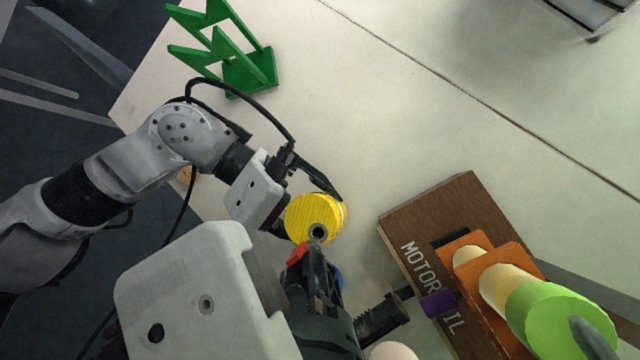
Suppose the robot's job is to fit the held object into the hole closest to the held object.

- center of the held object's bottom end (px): (314, 240)
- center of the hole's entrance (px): (317, 233)
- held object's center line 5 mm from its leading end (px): (313, 242)
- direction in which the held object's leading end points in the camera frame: [0.12, -0.12, 0.99]
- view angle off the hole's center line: 18°
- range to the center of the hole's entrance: 24.0 cm
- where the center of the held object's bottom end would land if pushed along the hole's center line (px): (315, 240)
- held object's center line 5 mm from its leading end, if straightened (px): (313, 241)
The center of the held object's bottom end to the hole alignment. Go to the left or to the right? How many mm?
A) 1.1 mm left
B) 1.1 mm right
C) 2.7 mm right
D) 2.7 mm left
C
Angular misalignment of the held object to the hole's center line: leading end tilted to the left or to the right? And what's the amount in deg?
Can't tell exactly from this view: somewhere between 29° left and 20° right. I'd look again from closer, or from another side.
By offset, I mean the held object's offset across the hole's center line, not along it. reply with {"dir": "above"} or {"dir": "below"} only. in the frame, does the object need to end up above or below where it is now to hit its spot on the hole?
{"dir": "above"}
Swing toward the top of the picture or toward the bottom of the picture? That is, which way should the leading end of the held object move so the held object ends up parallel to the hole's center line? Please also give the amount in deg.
Unclear from this view: somewhere between 5° down and 52° down. I'd look again from closer, or from another side.
